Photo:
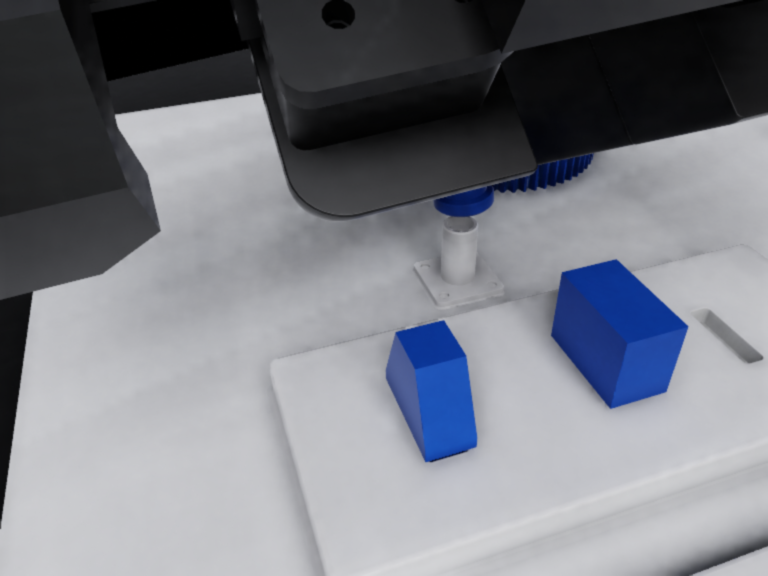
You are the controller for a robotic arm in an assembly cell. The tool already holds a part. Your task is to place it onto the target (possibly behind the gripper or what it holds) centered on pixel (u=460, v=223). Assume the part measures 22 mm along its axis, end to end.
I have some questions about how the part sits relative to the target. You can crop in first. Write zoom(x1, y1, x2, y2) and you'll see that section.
zoom(420, 160, 520, 260)
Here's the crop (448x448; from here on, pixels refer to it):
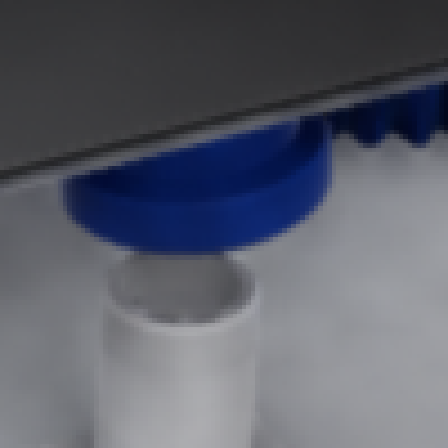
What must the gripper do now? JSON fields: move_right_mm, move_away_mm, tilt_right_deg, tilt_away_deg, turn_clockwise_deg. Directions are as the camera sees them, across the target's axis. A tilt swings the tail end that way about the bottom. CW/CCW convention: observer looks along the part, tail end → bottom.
{"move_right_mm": -0.5, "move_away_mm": -4.9, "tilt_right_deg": 5, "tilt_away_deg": 0, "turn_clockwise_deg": 0}
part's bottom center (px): (195, 188)
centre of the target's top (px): (180, 284)
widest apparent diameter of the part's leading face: 272 px
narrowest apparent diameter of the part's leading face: 138 px
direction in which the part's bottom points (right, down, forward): [0.12, 0.79, 0.60]
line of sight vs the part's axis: 59.5°
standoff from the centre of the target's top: 3 mm
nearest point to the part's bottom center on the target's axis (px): (183, 237)
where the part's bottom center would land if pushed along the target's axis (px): (192, 234)
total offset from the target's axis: 5 mm
